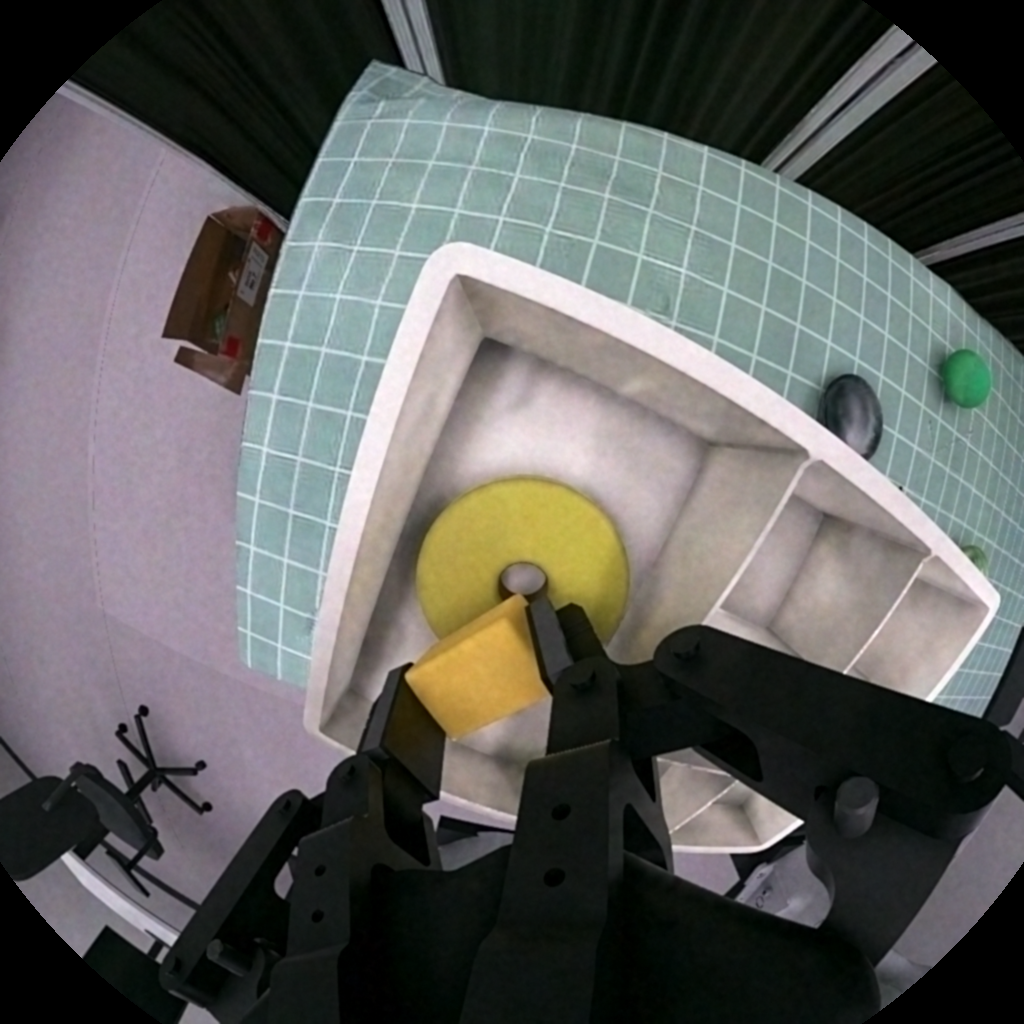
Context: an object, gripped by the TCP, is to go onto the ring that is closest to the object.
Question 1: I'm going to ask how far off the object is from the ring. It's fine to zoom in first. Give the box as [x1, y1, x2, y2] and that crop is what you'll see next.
[150, 260, 700, 810]
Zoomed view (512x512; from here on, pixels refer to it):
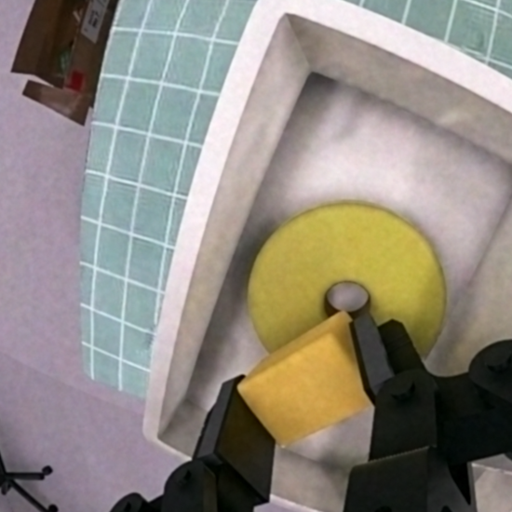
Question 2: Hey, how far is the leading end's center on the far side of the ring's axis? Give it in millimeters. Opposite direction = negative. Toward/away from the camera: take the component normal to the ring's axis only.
19.6
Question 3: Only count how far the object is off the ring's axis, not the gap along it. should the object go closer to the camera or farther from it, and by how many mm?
closer to the camera, 19.6 mm
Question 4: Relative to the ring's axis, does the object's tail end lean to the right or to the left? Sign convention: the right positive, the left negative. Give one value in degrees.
-9
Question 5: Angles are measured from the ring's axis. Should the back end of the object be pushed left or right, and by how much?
Right, 9°
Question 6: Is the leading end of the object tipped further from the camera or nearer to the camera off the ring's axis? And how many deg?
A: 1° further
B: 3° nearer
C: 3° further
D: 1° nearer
C
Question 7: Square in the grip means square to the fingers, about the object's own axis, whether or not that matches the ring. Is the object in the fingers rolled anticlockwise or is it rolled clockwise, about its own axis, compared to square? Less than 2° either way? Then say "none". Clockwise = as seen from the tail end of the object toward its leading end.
Anticlockwise
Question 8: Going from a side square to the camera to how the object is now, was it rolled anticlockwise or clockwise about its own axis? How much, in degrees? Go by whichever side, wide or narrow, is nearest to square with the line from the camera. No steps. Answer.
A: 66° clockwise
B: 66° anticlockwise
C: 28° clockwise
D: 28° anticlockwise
C
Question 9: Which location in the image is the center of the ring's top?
(347, 307)
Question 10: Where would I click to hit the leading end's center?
(321, 364)
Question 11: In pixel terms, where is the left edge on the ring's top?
(247, 296)
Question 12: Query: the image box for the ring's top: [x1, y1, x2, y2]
[248, 206, 446, 391]
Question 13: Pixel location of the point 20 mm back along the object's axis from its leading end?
(305, 393)
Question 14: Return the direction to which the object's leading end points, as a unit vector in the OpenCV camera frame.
[0.19, -0.11, 0.98]
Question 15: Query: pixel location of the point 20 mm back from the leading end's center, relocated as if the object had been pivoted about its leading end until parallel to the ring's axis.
(316, 398)
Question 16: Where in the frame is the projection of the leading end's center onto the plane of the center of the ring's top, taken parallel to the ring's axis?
(322, 358)
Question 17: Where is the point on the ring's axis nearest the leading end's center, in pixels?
(346, 311)
